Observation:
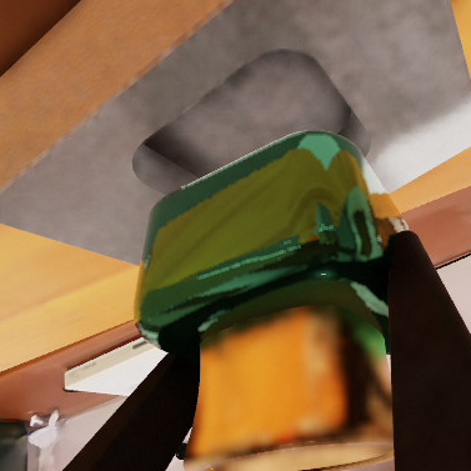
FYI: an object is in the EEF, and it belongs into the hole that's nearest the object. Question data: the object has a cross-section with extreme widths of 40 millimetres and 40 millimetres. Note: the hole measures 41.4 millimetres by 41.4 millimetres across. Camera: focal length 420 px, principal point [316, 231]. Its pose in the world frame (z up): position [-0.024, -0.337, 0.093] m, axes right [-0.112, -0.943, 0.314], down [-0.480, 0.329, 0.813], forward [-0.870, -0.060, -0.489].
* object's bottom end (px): [287, 221]
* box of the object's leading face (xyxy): [130, 105, 414, 289]
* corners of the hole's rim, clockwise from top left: [109, 167], [293, 26], [382, 152], [245, 236]
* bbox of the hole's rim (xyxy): [109, 26, 382, 236]
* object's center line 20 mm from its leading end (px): [294, 319]
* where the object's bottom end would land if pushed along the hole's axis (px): [264, 158]
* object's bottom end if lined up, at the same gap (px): [285, 222]
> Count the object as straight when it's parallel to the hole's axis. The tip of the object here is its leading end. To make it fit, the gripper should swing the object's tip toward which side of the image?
Left
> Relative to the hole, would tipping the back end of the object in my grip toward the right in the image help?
Yes
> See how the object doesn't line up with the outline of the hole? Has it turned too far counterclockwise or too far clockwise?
clockwise
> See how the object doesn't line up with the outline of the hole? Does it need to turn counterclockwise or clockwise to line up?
counterclockwise
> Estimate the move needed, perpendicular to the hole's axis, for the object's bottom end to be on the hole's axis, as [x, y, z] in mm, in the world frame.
[0.0, 0.3, 0.0]
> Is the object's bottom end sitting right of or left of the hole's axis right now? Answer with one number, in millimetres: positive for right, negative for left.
0.3
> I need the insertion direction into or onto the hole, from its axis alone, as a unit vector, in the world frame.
[0.00, 0.00, -1.00]
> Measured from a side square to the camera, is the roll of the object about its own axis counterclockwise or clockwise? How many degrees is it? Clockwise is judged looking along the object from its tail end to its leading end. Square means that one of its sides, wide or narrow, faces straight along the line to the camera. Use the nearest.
29 degrees counterclockwise
